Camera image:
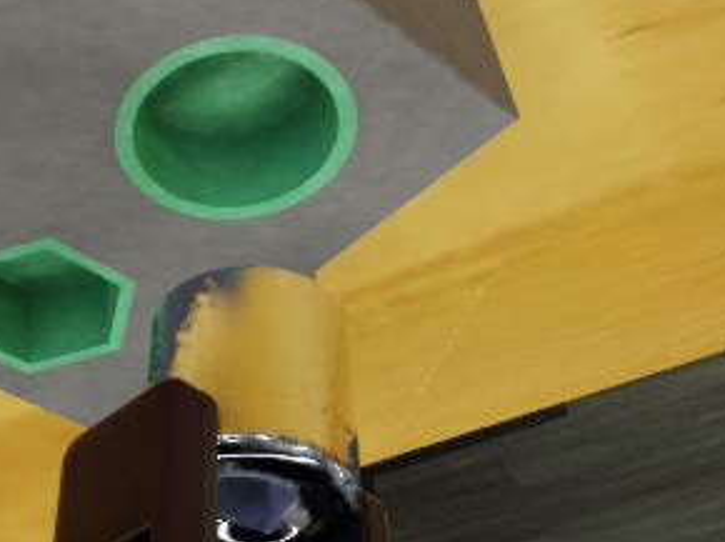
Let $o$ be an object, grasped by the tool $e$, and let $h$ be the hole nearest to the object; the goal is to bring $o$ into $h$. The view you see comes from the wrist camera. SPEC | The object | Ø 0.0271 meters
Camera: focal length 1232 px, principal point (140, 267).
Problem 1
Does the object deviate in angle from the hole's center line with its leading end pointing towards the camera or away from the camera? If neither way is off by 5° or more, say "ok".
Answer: ok
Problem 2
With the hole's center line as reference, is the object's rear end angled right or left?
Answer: left
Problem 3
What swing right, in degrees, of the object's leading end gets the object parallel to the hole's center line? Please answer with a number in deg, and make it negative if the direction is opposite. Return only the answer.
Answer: -5.9
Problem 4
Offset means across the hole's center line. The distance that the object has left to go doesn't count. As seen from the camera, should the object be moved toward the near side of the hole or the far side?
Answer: near
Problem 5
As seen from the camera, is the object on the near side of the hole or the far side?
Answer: far
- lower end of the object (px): (251, 331)
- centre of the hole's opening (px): (235, 133)
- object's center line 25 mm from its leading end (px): (248, 487)
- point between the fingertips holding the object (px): (223, 471)
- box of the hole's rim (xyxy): [133, 51, 339, 207]
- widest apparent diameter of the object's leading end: 199 px
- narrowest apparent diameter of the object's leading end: 128 px
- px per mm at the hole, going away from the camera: 5.0
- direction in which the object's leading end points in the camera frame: [0.08, -0.73, 0.68]
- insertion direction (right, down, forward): [-0.03, -0.73, 0.68]
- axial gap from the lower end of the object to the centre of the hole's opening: 32 mm
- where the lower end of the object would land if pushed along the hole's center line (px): (233, 169)
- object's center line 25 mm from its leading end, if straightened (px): (269, 488)
